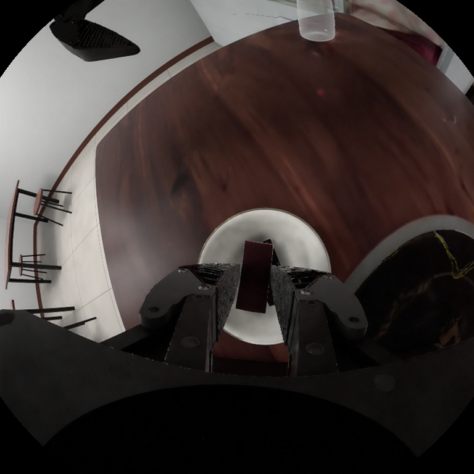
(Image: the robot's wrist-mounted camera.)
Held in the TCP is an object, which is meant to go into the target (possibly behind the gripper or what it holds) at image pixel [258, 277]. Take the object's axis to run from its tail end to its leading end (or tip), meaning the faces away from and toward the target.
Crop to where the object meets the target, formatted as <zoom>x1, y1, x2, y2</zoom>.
<zoom>100, 110, 360, 370</zoom>
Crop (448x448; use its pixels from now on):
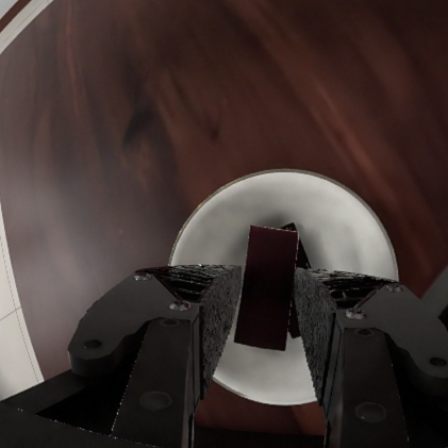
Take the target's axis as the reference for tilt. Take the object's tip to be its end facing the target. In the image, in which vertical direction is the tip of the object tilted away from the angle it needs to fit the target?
Down
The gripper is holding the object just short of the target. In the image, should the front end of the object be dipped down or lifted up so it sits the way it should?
up
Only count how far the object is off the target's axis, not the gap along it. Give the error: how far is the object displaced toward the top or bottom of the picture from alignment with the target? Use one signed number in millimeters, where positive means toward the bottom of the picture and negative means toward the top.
-1.0 mm
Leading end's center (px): (267, 287)
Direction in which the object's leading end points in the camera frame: [0.08, 0.26, 0.96]
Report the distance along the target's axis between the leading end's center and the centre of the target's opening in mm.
Hard to tell from nearly end-on: about 2 to 18 mm. A side view would help.
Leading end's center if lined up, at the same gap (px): (269, 290)
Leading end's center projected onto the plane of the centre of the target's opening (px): (271, 286)
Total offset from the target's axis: 1.4 mm
